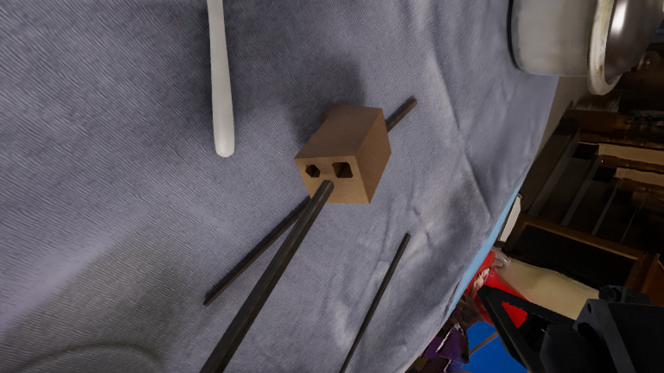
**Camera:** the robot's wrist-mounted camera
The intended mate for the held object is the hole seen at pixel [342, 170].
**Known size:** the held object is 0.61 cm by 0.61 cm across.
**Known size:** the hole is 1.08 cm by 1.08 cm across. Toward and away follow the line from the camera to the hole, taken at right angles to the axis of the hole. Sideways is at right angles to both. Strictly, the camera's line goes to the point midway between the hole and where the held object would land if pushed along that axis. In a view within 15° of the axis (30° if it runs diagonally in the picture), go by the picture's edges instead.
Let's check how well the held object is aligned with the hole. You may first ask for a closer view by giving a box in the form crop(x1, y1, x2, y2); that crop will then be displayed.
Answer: crop(290, 130, 390, 230)
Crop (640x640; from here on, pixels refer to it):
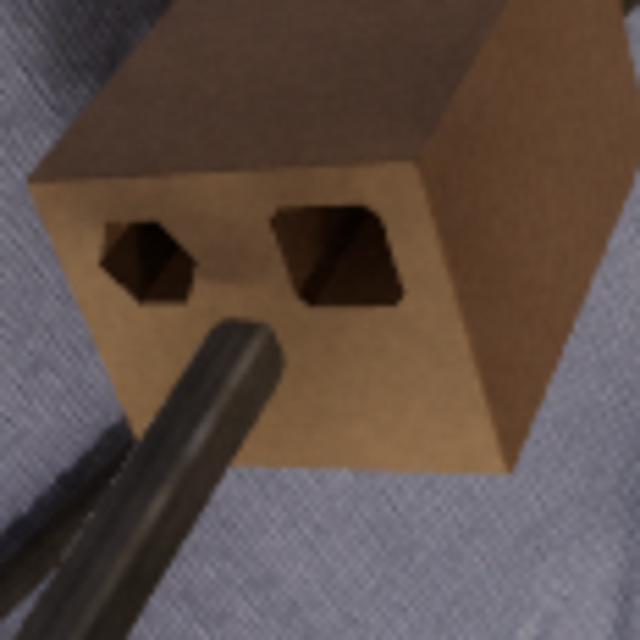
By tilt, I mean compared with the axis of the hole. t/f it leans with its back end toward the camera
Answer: false
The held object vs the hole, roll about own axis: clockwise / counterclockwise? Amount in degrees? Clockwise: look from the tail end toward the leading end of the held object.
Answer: 2° clockwise
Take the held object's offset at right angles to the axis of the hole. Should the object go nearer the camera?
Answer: Yes
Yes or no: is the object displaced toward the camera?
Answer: No
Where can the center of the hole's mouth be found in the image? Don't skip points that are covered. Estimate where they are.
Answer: (337, 257)
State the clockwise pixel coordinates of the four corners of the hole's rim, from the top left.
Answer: (265, 208), (376, 203), (408, 306), (300, 307)
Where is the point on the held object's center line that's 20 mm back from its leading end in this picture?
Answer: (153, 503)
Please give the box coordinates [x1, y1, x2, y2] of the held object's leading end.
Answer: [220, 309, 294, 361]
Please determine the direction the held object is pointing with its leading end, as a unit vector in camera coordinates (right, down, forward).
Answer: [0.42, -0.69, 0.59]
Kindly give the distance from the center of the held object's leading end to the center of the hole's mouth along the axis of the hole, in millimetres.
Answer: 6.4
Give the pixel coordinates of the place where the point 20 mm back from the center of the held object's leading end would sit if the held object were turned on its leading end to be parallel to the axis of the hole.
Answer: (163, 488)
